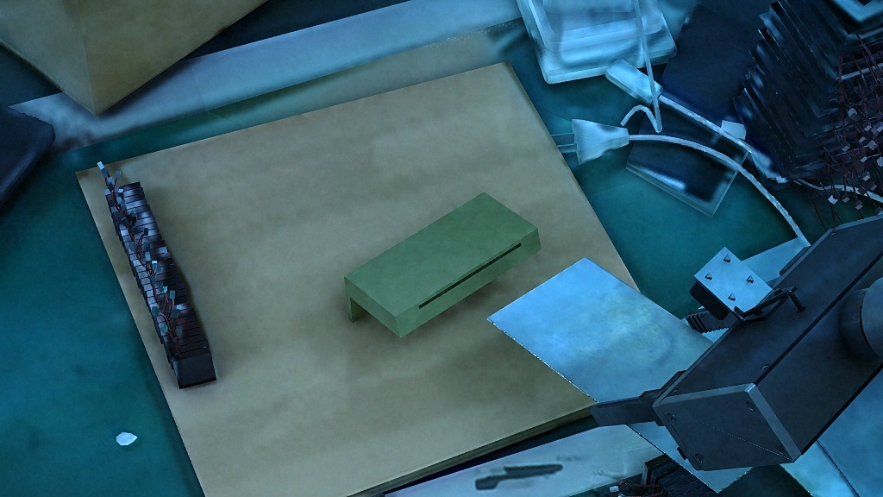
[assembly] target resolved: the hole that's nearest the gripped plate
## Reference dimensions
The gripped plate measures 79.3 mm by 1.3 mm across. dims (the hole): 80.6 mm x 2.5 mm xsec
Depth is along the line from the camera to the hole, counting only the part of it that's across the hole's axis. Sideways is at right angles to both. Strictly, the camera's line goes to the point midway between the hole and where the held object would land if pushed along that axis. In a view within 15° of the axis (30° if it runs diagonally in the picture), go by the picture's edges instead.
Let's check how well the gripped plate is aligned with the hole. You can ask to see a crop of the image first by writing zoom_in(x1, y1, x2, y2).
zoom_in(380, 90, 760, 470)
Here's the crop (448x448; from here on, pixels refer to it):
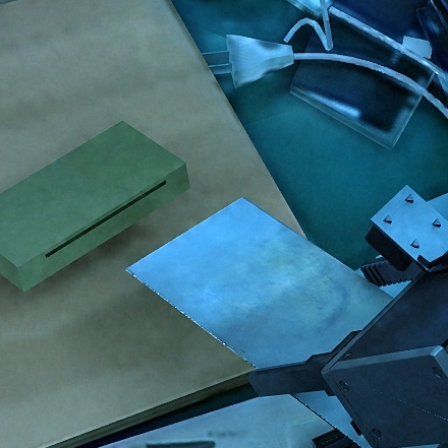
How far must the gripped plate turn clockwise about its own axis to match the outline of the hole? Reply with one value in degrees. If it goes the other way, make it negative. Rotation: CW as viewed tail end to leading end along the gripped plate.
-1
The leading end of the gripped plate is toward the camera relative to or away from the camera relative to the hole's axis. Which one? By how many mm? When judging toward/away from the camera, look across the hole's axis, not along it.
26 mm away
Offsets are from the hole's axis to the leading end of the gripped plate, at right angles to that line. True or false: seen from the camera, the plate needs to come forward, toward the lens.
True
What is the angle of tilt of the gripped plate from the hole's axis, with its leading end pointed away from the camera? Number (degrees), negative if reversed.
0
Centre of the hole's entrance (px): (106, 218)
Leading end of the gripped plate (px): (185, 232)
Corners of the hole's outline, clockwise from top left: (45, 254), (165, 179), (166, 183), (45, 258)
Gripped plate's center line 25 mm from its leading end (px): (215, 254)
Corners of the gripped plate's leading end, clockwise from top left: (125, 268), (242, 196), (243, 198), (126, 270)
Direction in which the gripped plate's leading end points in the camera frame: [-0.58, -0.42, 0.70]
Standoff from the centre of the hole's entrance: 27 mm
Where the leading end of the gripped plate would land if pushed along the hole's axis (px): (153, 210)
